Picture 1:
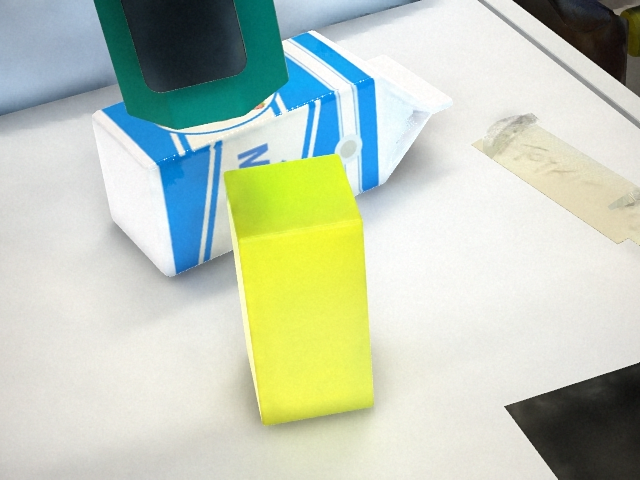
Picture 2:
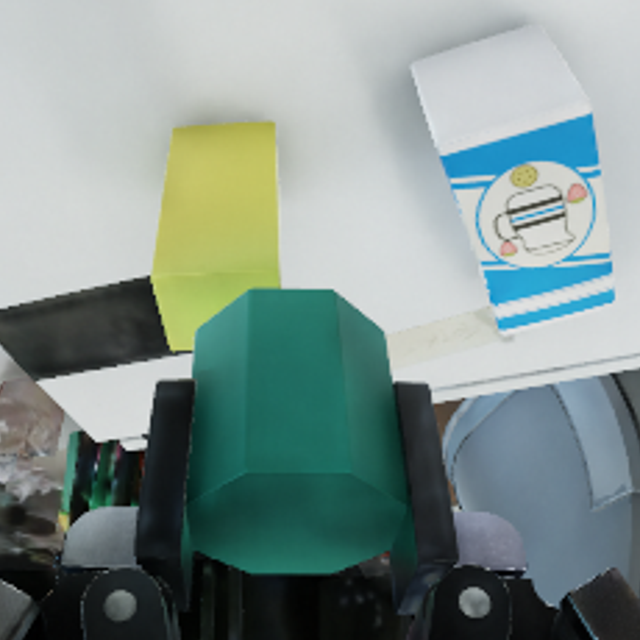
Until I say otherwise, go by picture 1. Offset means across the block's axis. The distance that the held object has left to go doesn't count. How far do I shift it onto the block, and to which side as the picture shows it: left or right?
16.3 mm to the right
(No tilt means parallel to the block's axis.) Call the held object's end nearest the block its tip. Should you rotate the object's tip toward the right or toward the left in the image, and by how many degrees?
Toward the left, 5°
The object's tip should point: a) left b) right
a
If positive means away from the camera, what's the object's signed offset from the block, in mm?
+15.5 mm
